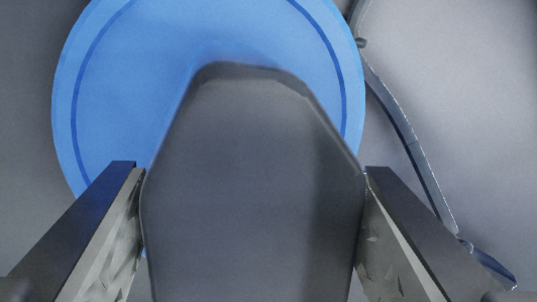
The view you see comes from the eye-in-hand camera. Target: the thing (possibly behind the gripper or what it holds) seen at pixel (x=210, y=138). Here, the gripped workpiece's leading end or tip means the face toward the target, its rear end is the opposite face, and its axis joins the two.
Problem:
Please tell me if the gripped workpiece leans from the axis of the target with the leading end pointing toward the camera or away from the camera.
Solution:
away
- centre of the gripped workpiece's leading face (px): (235, 168)
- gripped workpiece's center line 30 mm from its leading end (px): (248, 225)
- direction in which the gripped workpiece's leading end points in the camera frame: [-0.07, -0.45, 0.89]
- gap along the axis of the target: 26 mm
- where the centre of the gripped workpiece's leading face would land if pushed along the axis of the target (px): (230, 136)
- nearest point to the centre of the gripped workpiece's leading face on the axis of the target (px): (211, 171)
